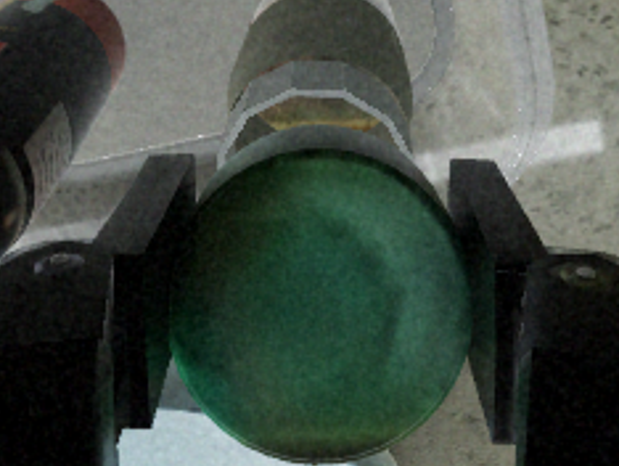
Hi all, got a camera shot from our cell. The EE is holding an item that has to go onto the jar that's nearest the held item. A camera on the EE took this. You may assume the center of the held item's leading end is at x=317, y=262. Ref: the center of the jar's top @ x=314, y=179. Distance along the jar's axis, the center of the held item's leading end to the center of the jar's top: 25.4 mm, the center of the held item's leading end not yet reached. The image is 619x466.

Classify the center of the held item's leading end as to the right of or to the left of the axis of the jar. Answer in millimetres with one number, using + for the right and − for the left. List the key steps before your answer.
Leading end at x=317, y=262, jar at x=314, y=179
Gap along the axis ≈ 25.4 mm
Pushed straight on, it lands at x=321, y=174
Its miss has a component of 6.1 px to the right
Scale that way ≈ 5.47 px/mm
Offset = 6.1 / 5.47 = 1.1 mm
Answer: 1.1

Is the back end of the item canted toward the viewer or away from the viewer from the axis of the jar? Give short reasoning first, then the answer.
If it were straight, the item would be seen about 36° from end-on
It's seen about 20° from end-on
Its back end leans 36 - 20 = 16° toward the viewer, so its leading end points away from the viewer
Answer: toward
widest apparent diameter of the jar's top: 200 px
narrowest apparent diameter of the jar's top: 176 px
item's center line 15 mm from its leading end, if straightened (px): x=315, y=332
